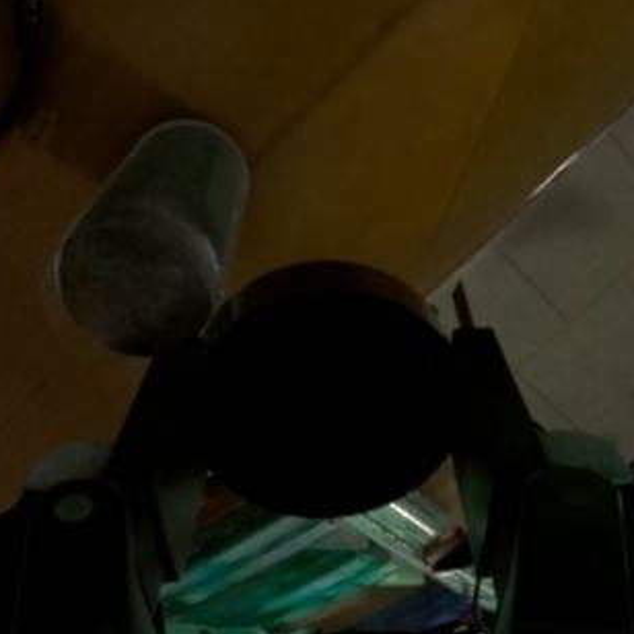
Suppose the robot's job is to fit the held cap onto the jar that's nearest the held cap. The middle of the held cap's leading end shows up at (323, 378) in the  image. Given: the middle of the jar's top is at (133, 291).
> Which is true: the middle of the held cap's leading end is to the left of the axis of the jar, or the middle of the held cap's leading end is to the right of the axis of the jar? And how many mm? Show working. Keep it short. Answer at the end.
Leading end at (323, 378), jar at (133, 291)
Gap along the axis ≈ 35.5 mm
Pushed straight on, it lands at (318, 282)
Its miss has a component of 179.8 px to the right
Scale that way ≈ 4.46 px/mm
Offset = 179.8 / 4.46 = 40.3 mm
Answer: right, 40.3 mm
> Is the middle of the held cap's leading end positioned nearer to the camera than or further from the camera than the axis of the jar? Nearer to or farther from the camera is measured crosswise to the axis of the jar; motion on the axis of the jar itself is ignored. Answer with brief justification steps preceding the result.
Leading end at (323, 378), jar at (133, 291)
Gap along the axis ≈ 35.5 mm
Pushed straight on, it lands at (318, 282)
Its miss has a component of 49.9 px nearer to the camera
Scale that way ≈ 3.9 px/mm
Offset = 49.9 / 3.9 = 12.8 mm
Answer: nearer
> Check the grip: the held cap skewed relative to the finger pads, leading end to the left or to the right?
left
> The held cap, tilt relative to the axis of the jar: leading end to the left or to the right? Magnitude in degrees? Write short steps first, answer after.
Leading end at (323, 378)
10 mm back along its center line: (327, 410)
If it were straight, that would be at (325, 414)
The difference has a component of 0.6 px to the right
At about 6.12 px/mm, that's 0.6 / 6.12 = 0.1 mm
Its back end leans asin(0.1 / 10) = 1° that way, so its leading end points to the left
Answer: left, 1°
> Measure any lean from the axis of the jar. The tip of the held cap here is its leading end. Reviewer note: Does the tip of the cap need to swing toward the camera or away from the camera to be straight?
The tip needs to swing 5° toward the camera.
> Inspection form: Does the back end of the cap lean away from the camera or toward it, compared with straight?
The back end leans 5° toward the camera.
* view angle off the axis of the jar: 32°
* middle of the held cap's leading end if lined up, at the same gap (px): (91, 384)
